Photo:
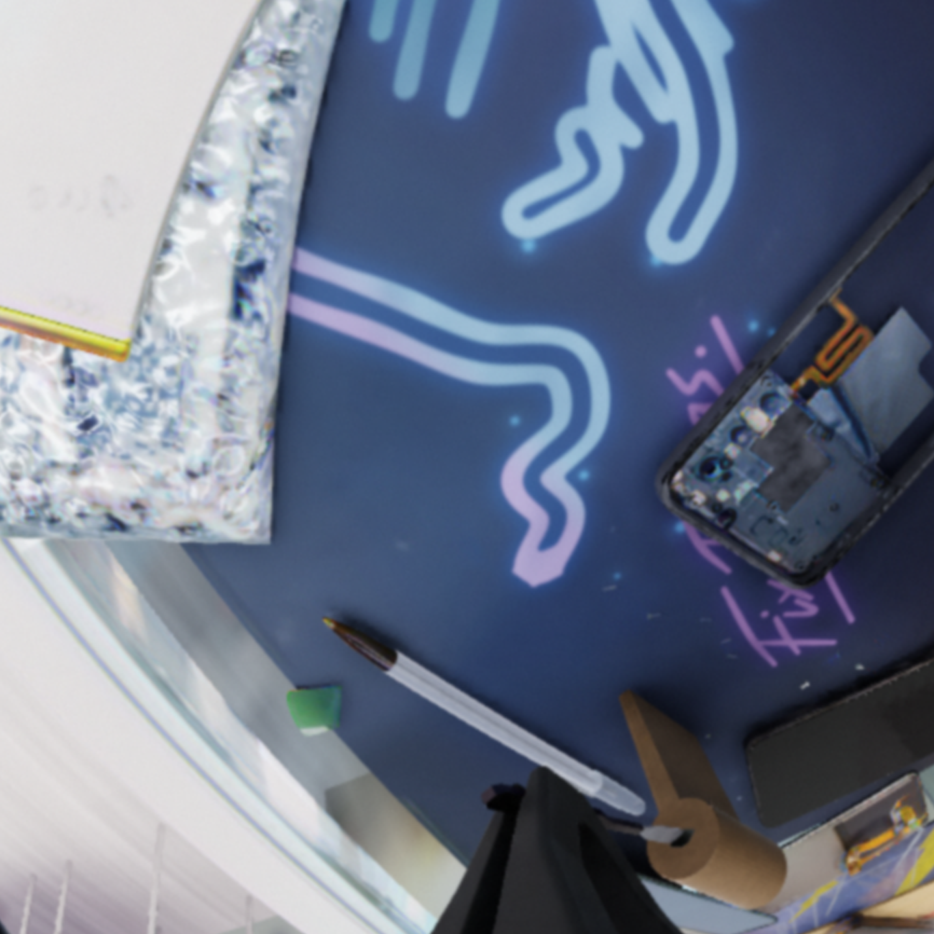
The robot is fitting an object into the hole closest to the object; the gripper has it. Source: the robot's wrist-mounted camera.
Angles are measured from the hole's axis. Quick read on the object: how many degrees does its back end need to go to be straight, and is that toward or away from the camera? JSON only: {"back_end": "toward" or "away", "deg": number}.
{"back_end": "away", "deg": 15.0}
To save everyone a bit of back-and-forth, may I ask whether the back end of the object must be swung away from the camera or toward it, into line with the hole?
Away
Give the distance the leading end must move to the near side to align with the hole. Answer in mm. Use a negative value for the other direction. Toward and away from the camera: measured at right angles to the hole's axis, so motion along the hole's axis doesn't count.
-5.7
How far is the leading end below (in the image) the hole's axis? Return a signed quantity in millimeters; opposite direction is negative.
0.3
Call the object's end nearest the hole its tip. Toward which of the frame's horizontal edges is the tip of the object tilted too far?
Toward the top edge
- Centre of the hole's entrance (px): (682, 838)
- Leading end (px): (677, 837)
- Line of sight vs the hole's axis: 37.4 degrees
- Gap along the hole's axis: 9.5 mm
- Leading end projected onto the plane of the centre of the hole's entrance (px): (695, 845)
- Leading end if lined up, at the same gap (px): (664, 829)
